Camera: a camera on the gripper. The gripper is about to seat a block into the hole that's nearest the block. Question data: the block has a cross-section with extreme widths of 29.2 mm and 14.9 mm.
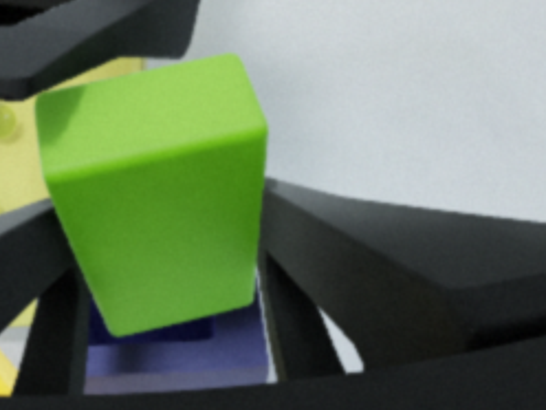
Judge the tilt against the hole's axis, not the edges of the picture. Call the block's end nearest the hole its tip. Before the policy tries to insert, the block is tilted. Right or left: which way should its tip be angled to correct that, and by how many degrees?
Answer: Left, 2 degrees
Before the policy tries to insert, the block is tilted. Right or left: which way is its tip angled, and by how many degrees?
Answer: Right, 2 degrees
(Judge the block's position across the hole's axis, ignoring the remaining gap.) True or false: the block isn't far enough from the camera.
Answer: True
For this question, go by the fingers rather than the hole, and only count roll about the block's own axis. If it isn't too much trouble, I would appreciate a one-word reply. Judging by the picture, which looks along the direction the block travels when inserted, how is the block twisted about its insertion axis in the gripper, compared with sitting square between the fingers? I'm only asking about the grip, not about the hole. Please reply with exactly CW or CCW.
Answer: CCW
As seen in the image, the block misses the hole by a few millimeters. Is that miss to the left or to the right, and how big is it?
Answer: To the right, 7.6 mm
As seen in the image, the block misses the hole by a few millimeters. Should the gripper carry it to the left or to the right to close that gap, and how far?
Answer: To the left, 7.6 mm
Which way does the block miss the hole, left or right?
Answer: right
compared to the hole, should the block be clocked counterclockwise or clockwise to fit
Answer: clockwise
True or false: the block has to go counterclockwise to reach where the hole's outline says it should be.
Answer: False.
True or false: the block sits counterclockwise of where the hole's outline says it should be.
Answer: True.
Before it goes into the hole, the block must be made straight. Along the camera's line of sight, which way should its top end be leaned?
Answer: Away from the camera
